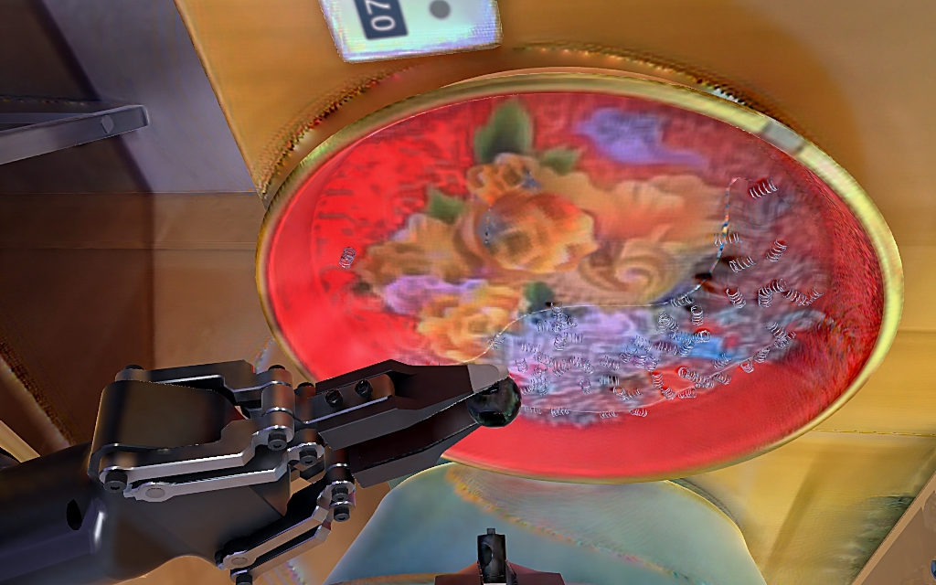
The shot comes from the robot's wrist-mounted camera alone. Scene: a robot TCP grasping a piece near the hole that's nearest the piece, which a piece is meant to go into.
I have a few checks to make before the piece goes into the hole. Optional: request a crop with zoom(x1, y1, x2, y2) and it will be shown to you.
zoom(380, 305, 660, 585)
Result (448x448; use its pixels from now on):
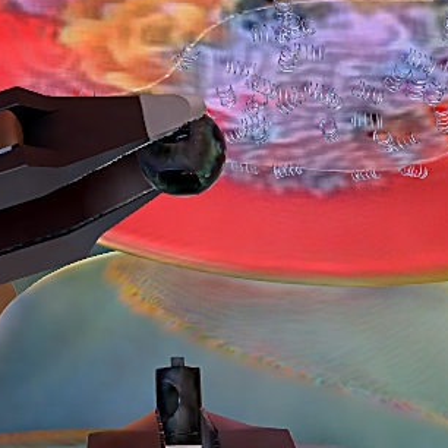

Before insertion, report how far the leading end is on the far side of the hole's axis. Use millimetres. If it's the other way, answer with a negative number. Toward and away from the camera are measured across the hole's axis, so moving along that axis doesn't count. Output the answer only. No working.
2

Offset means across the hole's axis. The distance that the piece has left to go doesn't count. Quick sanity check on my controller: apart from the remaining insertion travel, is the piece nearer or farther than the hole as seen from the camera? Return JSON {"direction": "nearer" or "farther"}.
{"direction": "farther"}

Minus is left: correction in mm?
-4 mm

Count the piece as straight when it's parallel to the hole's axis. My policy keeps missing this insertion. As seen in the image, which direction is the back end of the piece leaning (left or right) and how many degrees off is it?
Right, 9 degrees

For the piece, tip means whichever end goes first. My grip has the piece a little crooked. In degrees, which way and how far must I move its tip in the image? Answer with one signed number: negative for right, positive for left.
-9°

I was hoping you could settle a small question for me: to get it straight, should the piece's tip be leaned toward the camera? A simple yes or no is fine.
No

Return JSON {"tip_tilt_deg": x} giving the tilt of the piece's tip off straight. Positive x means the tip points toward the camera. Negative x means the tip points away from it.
{"tip_tilt_deg": 14}

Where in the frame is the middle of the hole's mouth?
(178, 181)

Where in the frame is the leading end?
(177, 357)

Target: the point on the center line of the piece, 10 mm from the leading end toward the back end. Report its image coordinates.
(179, 415)

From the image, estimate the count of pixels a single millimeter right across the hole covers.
5.0

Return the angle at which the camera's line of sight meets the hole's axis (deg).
60°

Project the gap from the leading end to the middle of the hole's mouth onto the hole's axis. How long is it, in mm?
35 mm

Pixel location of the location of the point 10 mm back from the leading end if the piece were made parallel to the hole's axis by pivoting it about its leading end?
(171, 411)

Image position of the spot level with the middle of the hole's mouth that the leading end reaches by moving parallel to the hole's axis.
(195, 188)
